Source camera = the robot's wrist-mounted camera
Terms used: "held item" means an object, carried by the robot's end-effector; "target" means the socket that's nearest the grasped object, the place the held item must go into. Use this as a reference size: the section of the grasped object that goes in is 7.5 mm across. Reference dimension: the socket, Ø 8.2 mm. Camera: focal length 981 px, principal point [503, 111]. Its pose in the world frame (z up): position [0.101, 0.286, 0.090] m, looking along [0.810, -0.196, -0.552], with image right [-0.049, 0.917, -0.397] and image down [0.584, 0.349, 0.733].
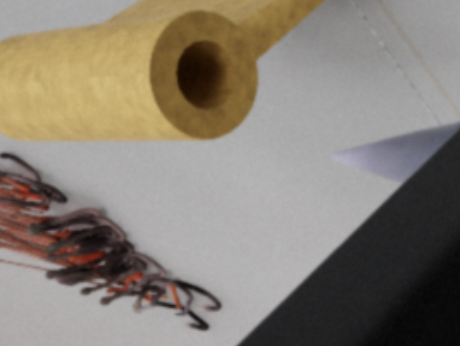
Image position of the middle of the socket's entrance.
[206, 75]
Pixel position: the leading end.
[335, 156]
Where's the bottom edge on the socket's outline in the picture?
[207, 110]
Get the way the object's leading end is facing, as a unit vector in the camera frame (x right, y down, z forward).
[-0.74, 0.01, 0.67]
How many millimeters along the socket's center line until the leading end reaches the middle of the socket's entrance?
31.1 mm
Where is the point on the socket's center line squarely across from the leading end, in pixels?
[397, 61]
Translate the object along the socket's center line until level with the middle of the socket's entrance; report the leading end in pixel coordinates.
[142, 155]
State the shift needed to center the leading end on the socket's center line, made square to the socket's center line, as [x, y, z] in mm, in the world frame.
[0.0, 0.0, -12.7]
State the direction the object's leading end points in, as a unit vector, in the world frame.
[0.58, -0.81, -0.07]
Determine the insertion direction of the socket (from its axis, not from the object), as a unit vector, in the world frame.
[0.54, -0.84, 0.00]
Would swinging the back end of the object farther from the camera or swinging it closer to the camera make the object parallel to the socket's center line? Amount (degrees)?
Farther, 5°
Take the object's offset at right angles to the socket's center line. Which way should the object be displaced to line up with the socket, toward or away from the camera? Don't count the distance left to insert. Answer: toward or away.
away
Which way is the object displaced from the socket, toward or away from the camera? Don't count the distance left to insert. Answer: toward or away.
toward
